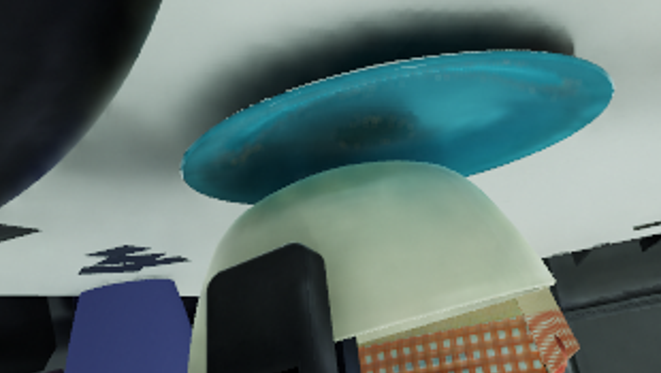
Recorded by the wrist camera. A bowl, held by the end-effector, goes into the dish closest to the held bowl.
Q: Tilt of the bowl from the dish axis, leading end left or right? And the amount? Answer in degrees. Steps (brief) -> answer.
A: Leading end at (335, 184)
30 mm back along its center line: (368, 309)
If it were straight, that would be at (357, 311)
The difference has a component of 11.0 px right
At about 4.41 px/mm, that's 11.0 / 4.41 = 2.5 mm
Its back end leans asin(2.5 / 30) = 5° that way, so its leading end points left
So: left, 5°
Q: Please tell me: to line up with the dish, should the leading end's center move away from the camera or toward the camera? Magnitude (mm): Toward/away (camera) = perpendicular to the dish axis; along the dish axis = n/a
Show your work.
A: Leading end at (335, 184), dish at (400, 149)
Gap along the axis ≈ 4.1 mm
Pushed straight in, it lands at (332, 168)
Its miss has a component of 6.1 px away from the camera
Scale that way ≈ 1.09 px/mm
Offset = 6.1 / 1.09 = 5.6 mm
So: toward, 5.6 mm
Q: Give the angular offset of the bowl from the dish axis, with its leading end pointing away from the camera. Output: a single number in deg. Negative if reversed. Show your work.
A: If it were straight, the bowl would be seen about 77° from end-on
It's seen about 76° from end-on
Its back end leans 77 - 76 = 1° toward the camera, so its leading end points away from the camera
So: 1
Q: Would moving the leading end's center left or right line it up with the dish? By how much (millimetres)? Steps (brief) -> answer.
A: Leading end at (335, 184), dish at (400, 149)
Gap along the axis ≈ 4.1 mm
Pushed straight in, it lands at (332, 168)
Its miss has a component of 69.7 px left
Scale that way ≈ 4.18 px/mm
Offset = 69.7 / 4.18 = 16.7 mm
So: right, 16.7 mm
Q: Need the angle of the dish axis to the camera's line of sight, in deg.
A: 75°
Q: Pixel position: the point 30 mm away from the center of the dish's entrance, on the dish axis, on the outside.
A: (427, 277)
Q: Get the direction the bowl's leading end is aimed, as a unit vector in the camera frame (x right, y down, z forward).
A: [-0.26, -0.91, 0.32]
